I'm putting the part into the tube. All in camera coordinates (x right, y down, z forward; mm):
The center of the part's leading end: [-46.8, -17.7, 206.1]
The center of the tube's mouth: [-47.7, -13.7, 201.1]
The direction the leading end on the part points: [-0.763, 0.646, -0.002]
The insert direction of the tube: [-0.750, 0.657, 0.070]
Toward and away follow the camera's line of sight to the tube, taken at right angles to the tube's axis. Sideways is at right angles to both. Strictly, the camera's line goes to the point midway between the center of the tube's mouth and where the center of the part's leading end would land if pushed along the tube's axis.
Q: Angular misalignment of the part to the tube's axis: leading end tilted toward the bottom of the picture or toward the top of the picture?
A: Up
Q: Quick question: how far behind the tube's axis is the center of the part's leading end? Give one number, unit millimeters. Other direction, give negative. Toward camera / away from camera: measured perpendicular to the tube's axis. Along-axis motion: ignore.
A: 5.6
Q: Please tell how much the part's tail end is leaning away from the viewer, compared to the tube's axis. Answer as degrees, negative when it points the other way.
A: 4
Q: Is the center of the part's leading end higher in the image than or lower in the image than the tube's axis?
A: Higher
